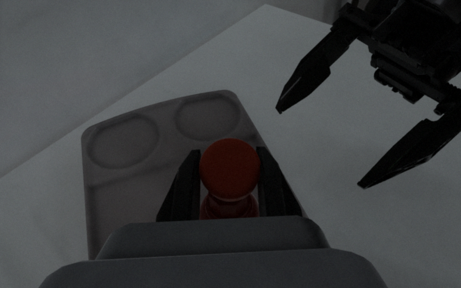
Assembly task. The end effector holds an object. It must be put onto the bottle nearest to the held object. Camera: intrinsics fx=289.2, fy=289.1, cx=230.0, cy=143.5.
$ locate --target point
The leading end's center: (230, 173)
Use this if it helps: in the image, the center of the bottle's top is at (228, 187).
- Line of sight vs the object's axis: 9°
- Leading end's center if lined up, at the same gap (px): (226, 169)

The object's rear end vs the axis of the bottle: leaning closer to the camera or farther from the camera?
Closer
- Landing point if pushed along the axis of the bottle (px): (231, 191)
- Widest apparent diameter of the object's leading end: 56 px
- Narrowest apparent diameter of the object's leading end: 55 px
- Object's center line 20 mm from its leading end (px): (229, 166)
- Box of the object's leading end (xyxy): [202, 146, 258, 201]

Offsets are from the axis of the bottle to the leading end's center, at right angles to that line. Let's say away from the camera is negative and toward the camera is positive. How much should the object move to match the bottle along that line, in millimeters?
-3.0 mm

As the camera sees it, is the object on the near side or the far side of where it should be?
the near side
